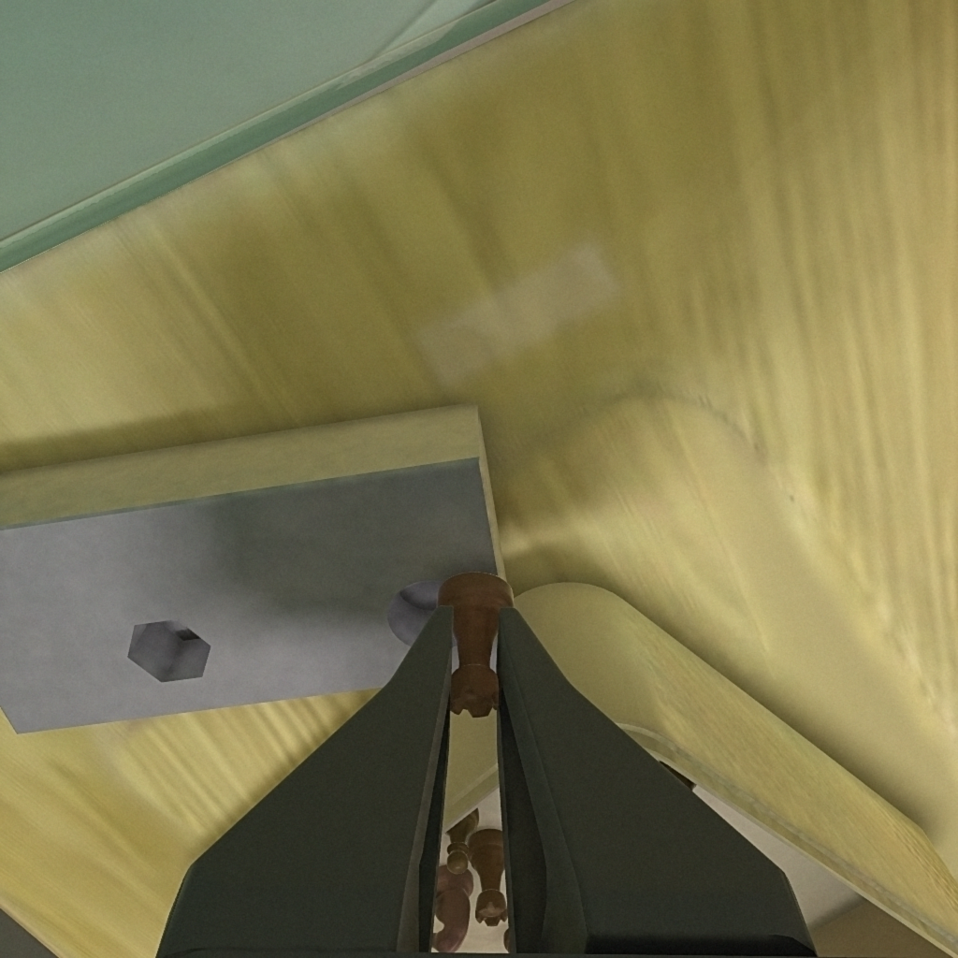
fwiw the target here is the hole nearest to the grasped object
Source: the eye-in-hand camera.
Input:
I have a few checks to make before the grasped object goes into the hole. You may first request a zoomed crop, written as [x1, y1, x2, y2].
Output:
[270, 410, 670, 810]
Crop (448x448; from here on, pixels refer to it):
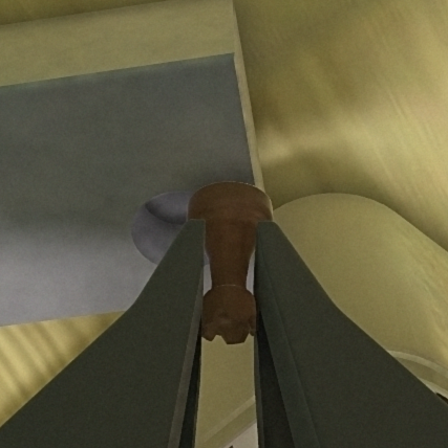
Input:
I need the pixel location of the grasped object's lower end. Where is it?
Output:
(229, 205)
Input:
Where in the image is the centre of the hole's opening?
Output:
(181, 231)
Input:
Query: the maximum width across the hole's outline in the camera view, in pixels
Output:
99 px
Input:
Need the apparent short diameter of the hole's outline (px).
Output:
79 px
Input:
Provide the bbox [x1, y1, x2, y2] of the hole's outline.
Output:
[131, 191, 230, 269]
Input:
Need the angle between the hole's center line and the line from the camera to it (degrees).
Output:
38 degrees
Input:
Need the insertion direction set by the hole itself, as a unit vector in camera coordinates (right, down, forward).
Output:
[-0.02, -0.46, 0.89]
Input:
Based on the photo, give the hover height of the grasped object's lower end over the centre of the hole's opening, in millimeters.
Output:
8.0 mm
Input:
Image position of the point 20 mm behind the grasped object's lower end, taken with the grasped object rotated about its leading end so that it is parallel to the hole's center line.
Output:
(231, 280)
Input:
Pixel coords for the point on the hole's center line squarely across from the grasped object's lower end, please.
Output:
(179, 257)
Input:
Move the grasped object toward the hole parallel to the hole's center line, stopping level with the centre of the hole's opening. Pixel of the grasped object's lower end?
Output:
(229, 180)
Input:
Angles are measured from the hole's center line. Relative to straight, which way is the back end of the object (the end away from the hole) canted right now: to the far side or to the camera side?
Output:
Far side
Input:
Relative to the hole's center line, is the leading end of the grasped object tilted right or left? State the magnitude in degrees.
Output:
0 degrees
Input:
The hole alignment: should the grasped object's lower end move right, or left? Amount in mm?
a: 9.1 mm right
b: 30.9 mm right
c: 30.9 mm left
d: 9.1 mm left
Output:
d
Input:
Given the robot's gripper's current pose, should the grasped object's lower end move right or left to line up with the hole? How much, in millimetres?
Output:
left, 9.1 mm
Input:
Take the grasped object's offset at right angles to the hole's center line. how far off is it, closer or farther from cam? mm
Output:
closer, 12.4 mm
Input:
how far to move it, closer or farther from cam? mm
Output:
farther, 12.4 mm
